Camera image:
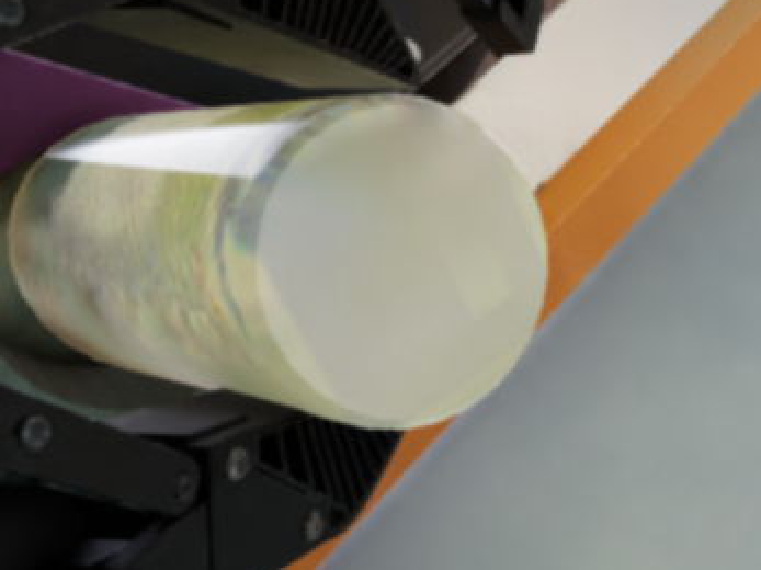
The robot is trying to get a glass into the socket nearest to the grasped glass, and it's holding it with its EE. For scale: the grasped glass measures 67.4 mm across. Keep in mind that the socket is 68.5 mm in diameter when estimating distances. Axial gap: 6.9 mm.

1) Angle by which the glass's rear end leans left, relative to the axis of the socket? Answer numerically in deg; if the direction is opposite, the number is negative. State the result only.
-3
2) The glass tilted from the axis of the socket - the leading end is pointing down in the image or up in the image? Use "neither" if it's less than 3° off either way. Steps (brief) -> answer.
Leading end at (169, 245)
50 mm back along its center line: (240, 251)
If it were straight, that would be at (239, 293)
The difference has a component of 40.1 px up in the image
At about 4.26 px/mm, that's 40.1 / 4.26 = 9.4 mm
Its rear end leans asin(9.4 / 50) = 11° that way, so its leading end points down in the image
Answer: Down
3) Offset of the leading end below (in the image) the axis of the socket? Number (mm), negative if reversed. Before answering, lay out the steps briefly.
Leading end at (169, 245), socket at (142, 289)
Gap along the axis ≈ 6.9 mm
Pushed straight in, it lands at (161, 239)
Its miss has a component of 44.9 px up in the image
Scale that way ≈ 3.63 px/mm
Offset = 44.9 / 3.63 = 12.4 mm
Answer: -12.4
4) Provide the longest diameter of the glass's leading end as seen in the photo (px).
294 px
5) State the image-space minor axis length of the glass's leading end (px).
256 px
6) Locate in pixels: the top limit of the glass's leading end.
(128, 114)
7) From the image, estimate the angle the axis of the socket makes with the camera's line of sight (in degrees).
21°
